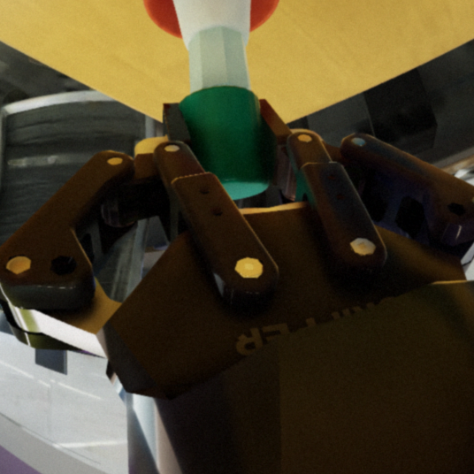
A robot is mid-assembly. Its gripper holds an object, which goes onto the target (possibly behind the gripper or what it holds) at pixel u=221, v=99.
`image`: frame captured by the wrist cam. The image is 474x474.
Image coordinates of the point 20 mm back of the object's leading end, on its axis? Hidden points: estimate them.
[222, 148]
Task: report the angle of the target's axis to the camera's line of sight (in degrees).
60
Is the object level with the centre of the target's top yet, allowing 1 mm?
no
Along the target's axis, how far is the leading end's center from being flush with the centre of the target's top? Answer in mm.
9.5 mm
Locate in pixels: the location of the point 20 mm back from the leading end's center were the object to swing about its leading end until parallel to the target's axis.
[221, 147]
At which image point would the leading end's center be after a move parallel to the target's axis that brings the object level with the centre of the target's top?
[216, 84]
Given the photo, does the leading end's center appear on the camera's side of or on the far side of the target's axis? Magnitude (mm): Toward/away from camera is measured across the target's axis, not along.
13.3 mm to the camera's side
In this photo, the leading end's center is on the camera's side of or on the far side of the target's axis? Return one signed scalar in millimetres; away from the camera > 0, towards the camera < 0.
-13.3
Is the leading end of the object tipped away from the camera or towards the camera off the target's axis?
towards
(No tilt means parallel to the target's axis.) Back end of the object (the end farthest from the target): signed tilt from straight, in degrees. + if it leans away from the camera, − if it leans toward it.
3°
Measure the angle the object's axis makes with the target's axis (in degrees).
4
